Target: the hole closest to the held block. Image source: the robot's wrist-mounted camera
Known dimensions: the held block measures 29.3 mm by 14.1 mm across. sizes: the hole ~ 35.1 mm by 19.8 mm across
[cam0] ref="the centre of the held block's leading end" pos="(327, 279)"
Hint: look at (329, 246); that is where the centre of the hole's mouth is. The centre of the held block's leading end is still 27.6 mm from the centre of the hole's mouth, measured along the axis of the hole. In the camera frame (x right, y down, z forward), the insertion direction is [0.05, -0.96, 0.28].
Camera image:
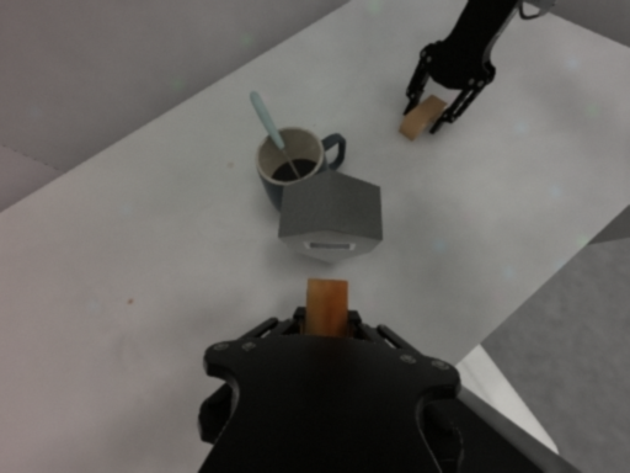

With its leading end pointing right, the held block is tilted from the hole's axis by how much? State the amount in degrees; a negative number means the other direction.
0

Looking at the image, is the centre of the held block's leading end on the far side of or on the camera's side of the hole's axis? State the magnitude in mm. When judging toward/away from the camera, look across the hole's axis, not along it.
Can't tell exactly from this view: probably between 11 mm to the camera's side and 8 mm to the far side. I'd look again from closer, or from another side.

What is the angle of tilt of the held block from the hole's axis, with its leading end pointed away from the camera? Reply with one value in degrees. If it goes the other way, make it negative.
0

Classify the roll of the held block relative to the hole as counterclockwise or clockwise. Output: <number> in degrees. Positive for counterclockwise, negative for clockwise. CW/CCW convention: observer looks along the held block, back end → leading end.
0
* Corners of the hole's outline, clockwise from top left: (306, 242), (351, 243), (349, 249), (309, 248)
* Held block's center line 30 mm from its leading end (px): (326, 322)
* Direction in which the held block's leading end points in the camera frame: [0.05, -0.96, 0.27]
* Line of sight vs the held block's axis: 87°
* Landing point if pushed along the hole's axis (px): (329, 244)
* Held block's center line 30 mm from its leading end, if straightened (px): (326, 322)
